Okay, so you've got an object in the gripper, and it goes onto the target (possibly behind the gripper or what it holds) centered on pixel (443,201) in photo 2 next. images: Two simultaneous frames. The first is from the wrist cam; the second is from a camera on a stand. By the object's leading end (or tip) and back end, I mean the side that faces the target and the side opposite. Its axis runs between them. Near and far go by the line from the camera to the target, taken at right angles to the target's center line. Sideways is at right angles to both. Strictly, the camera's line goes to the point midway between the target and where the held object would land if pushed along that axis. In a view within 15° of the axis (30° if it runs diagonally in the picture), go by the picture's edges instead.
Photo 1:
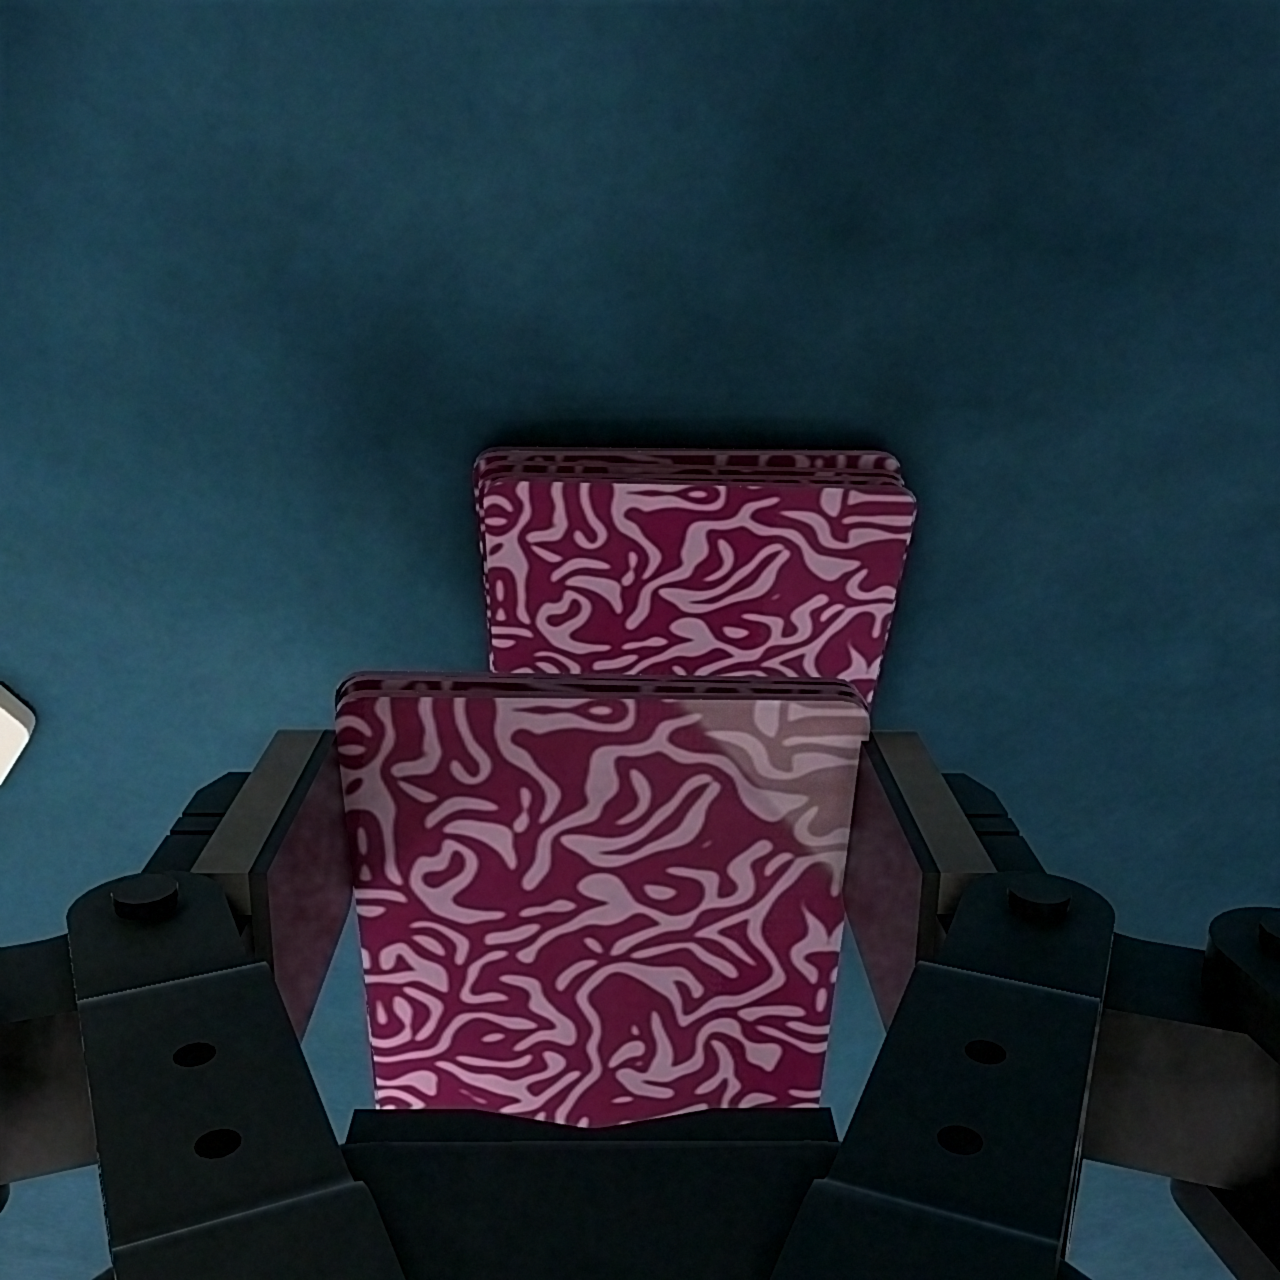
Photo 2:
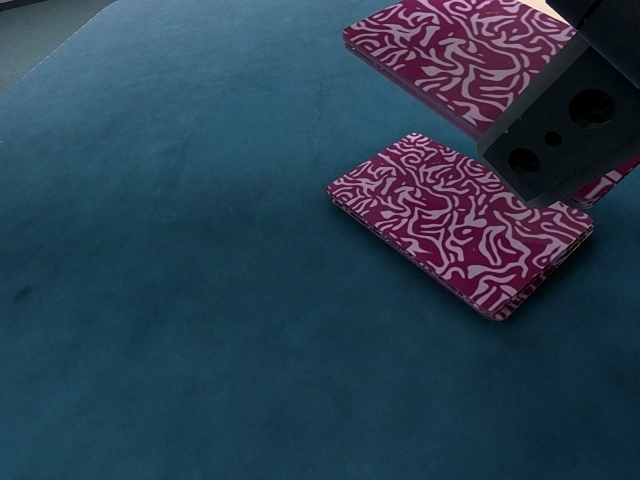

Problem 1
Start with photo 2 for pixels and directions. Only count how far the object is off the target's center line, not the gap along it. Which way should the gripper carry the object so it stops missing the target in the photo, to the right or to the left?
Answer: It should carry it to the left.

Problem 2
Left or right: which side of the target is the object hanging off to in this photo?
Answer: right

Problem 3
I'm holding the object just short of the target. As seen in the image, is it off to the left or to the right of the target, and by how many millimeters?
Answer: To the right, 12.5 mm

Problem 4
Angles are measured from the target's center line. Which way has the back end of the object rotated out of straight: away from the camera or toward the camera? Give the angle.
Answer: Toward the camera, 8°

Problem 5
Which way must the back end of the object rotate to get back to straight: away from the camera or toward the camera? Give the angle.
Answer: Away from the camera, 8°

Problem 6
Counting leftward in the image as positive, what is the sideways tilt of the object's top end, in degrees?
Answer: -11°

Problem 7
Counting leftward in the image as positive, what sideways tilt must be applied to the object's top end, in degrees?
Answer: 11°

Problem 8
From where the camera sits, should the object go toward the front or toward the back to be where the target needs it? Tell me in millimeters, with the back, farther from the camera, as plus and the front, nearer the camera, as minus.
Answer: -7.3 mm
